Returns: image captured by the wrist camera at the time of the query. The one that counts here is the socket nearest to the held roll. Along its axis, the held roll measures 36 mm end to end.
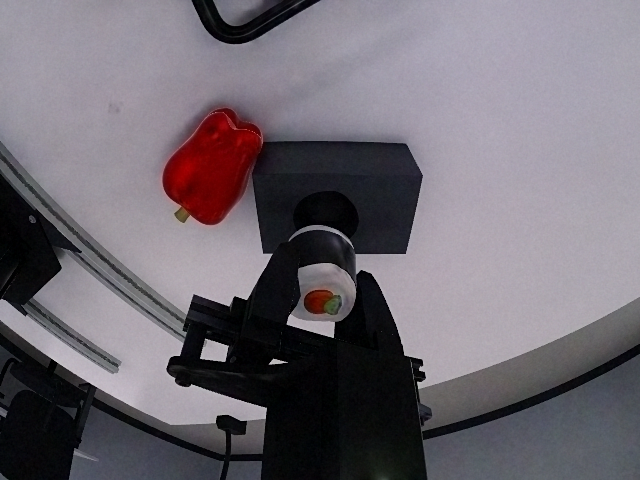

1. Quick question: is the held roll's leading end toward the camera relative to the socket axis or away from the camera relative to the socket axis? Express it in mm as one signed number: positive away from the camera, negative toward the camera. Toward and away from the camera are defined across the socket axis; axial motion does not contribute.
-2
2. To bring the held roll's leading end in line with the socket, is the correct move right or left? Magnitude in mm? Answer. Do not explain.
right, 4 mm
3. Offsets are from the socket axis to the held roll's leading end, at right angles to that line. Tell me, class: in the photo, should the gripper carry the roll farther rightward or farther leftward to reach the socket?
It should carry it farther rightward.
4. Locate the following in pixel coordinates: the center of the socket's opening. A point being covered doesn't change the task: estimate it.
x=327, y=219
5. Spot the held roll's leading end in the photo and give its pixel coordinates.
x=320, y=250
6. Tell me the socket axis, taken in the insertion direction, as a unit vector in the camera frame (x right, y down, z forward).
[0.00, -0.66, 0.76]
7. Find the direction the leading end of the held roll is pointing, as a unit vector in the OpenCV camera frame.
[0.01, -0.65, 0.76]
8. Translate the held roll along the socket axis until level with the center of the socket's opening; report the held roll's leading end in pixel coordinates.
x=320, y=217
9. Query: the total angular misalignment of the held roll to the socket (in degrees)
0°
